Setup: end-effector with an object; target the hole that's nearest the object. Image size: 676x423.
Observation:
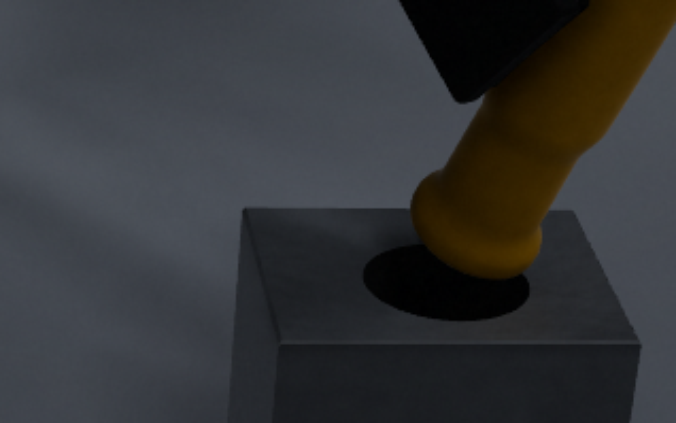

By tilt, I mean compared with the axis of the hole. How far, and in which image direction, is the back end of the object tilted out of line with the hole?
18.7° to the right
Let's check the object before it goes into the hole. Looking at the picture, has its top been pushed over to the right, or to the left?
Right
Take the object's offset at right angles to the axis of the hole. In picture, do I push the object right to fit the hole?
No
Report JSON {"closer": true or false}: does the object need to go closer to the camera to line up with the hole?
{"closer": true}
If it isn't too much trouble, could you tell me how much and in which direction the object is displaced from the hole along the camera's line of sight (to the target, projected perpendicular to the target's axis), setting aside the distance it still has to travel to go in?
6.2 mm away from the camera
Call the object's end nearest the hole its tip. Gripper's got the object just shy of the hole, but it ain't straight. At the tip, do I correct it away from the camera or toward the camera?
Toward
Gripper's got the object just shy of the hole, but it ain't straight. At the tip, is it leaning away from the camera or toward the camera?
Away
